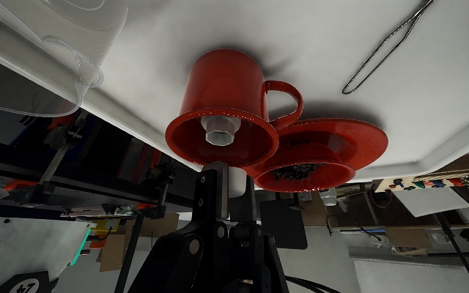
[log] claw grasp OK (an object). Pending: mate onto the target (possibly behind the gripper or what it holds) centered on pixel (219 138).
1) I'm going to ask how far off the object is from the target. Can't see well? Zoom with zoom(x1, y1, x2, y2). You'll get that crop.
zoom(170, 100, 270, 200)
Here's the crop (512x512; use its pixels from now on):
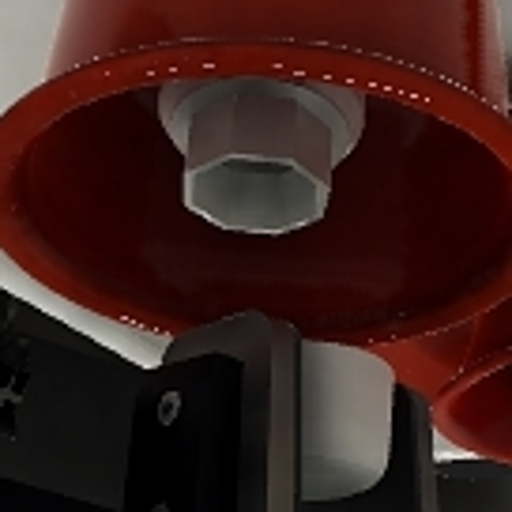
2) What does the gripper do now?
Move the object 8 mm left and 6 mm toward the camera. Then slide it straight on.
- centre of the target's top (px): (255, 196)
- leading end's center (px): (294, 377)
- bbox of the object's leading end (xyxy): [193, 340, 393, 407]
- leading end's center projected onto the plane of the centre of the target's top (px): (301, 218)
